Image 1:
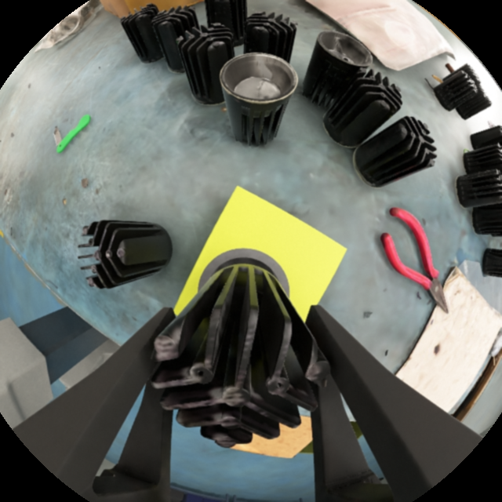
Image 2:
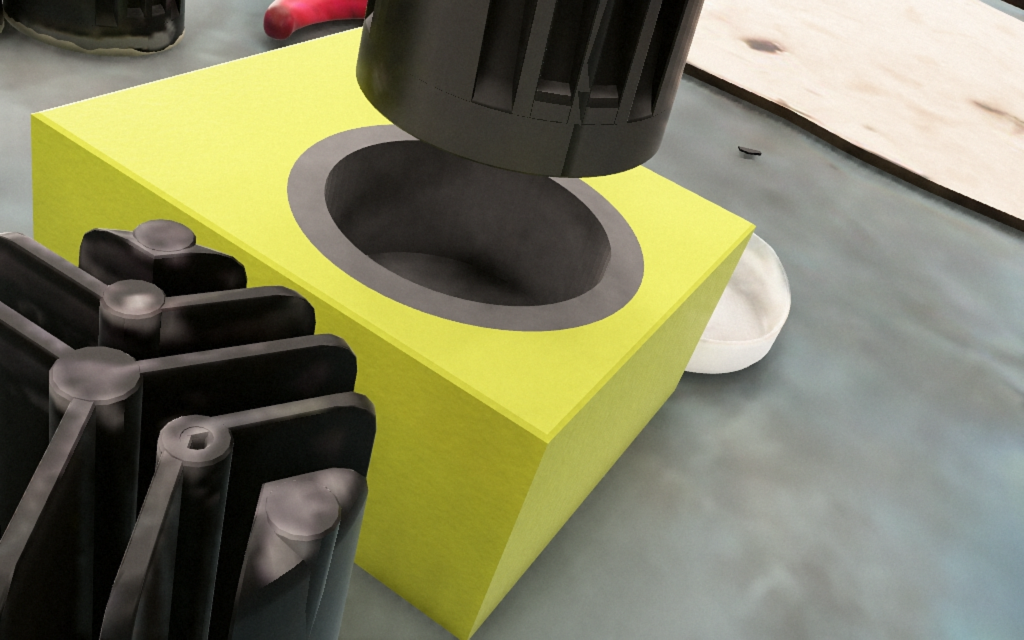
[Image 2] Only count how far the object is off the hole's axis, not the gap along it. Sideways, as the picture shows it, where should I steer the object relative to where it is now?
Further left

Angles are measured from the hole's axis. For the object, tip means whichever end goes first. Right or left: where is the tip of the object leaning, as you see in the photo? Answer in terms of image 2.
right

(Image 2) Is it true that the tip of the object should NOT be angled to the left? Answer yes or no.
no
